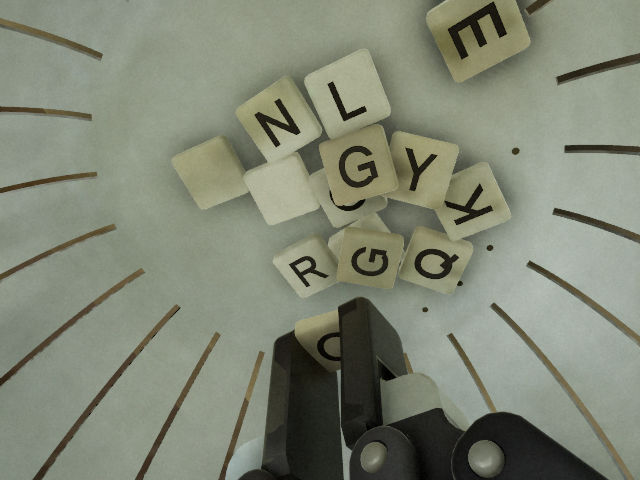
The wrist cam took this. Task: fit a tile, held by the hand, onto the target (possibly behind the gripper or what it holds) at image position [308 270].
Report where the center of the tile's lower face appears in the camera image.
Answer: (337, 334)
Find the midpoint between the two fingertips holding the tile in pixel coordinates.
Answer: (338, 336)
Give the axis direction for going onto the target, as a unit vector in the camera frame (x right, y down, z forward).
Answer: [0.12, -0.49, 0.87]
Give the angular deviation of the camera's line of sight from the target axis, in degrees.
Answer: 34
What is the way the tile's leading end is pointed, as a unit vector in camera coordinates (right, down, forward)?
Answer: [0.00, -0.57, 0.82]
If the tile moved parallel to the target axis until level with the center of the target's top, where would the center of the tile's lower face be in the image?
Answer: (344, 276)
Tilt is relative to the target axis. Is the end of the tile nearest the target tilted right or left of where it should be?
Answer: left
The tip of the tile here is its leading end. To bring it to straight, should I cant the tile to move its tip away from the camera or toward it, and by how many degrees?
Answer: Tip away from the camera, 5°
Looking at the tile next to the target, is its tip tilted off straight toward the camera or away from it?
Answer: Its tip is tilted off toward the camera.
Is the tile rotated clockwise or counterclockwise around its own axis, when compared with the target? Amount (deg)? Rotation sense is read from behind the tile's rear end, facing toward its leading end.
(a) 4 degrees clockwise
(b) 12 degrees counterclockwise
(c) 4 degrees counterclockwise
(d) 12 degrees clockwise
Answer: d
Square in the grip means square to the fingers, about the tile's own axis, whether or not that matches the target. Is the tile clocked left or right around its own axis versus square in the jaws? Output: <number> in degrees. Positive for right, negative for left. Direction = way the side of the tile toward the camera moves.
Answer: 13
